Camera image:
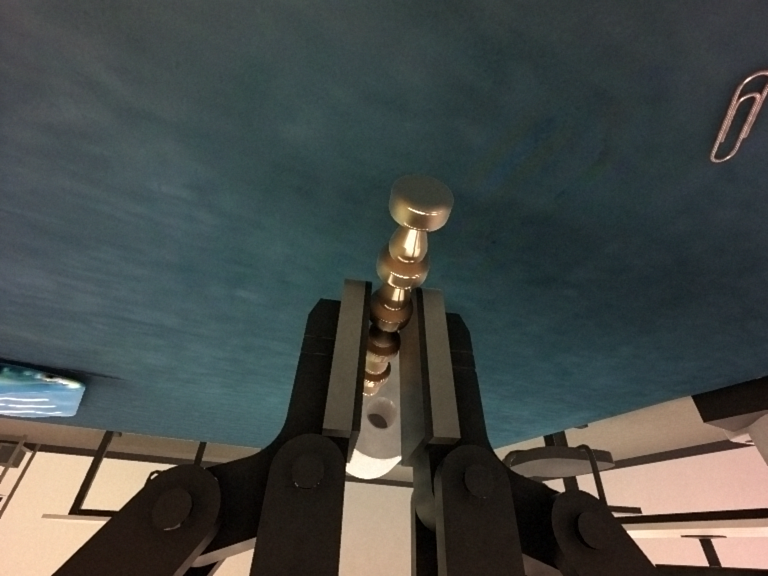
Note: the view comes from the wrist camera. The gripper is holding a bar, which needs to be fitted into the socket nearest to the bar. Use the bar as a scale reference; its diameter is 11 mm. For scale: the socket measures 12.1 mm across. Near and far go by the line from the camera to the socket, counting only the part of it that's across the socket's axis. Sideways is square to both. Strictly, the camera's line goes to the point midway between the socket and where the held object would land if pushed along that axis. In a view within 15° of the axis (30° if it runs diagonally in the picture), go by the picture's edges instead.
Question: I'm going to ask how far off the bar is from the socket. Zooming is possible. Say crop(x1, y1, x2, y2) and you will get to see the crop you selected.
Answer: crop(300, 340, 430, 470)
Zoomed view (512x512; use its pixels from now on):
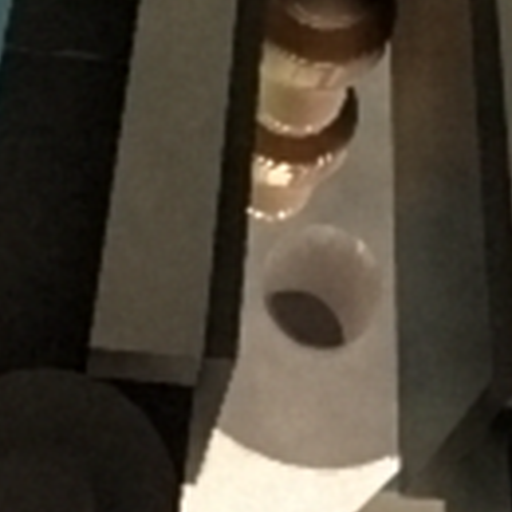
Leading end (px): (265, 188)
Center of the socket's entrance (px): (322, 285)
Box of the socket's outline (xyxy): [261, 225, 382, 349]
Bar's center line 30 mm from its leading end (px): (317, 7)
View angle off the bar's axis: 25 degrees
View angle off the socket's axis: 19 degrees
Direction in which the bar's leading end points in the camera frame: [-0.16, 0.63, 0.76]
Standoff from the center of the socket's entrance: 22.2 mm
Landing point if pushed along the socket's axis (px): (238, 267)
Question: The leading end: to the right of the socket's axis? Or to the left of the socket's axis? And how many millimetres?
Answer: Left, 8.3 mm
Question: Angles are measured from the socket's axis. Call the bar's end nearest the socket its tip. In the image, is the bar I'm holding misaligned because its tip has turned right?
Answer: Yes
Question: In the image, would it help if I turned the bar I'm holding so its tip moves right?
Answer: No
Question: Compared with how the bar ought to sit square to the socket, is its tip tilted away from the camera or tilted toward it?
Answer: Toward it
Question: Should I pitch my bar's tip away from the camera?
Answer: Yes.
